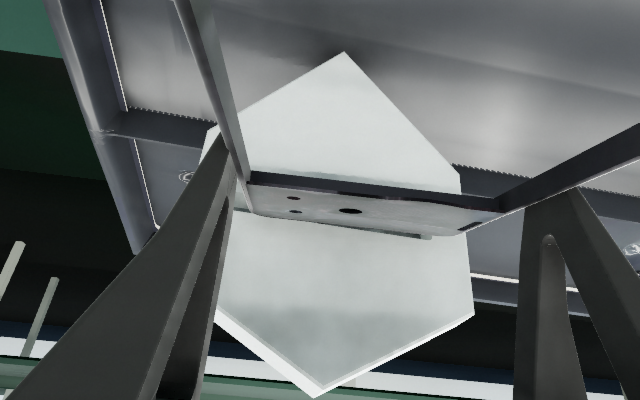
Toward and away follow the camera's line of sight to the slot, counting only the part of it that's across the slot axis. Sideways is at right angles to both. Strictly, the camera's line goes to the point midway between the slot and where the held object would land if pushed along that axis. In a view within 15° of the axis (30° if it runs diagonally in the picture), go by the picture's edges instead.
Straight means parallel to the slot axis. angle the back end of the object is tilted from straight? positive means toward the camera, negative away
+19°
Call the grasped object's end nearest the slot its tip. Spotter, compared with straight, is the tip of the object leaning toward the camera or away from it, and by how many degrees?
Away from the camera, 19°
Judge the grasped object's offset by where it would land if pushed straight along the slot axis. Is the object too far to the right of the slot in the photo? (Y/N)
Y
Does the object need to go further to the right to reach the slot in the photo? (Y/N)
N
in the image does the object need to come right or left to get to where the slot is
left
